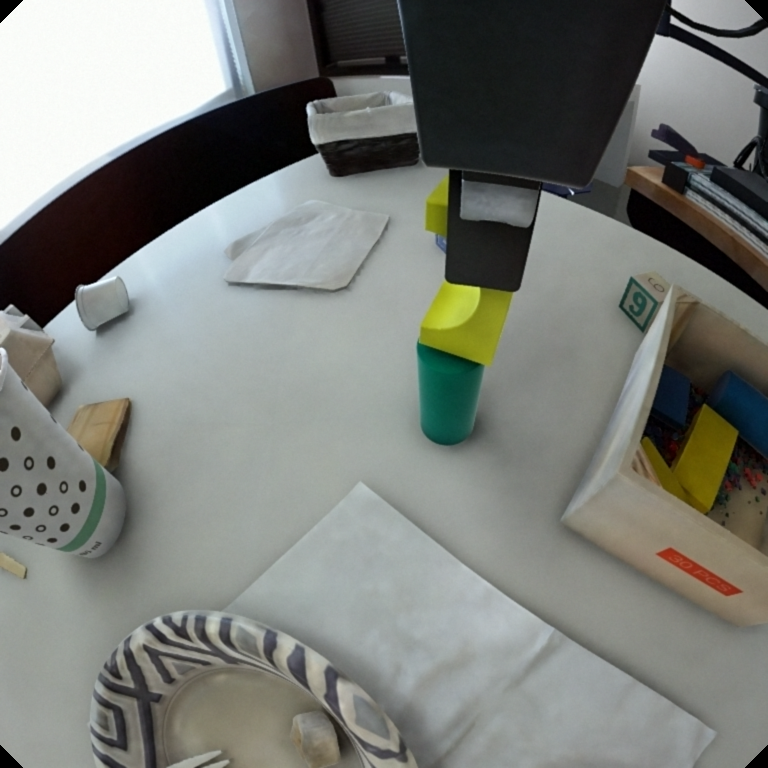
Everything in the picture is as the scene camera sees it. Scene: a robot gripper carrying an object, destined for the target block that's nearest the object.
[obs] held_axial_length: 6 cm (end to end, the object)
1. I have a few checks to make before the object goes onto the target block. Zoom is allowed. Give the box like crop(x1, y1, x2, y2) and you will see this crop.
crop(360, 240, 550, 430)
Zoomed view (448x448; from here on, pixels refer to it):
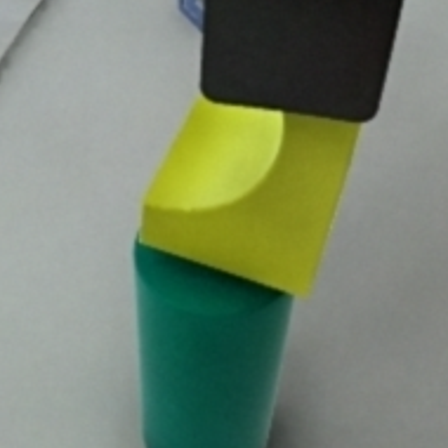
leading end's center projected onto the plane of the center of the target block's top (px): (246,225)
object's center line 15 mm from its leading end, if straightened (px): (253,144)
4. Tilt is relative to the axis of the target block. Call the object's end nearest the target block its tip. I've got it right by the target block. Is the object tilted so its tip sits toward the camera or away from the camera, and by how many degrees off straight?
Tip away from the camera, 2°
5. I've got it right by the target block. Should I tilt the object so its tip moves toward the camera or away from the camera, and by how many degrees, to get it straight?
Tip toward the camera, 2°
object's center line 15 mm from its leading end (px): (260,147)
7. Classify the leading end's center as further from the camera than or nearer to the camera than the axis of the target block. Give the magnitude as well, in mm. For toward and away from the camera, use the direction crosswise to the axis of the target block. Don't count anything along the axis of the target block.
further, 6.0 mm
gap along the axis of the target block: 3.4 mm
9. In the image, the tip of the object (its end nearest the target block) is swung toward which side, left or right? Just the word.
left
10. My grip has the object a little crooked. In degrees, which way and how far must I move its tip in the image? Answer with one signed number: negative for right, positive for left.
-4°
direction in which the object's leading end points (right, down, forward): [0.04, 0.56, 0.83]
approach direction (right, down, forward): [0.11, 0.59, 0.80]
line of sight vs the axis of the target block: 43°
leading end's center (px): (247,211)
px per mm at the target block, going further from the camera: 4.4
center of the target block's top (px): (216,248)
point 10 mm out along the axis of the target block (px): (219,206)
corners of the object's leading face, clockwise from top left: (195,135), (345,182), (307,301), (138,244)
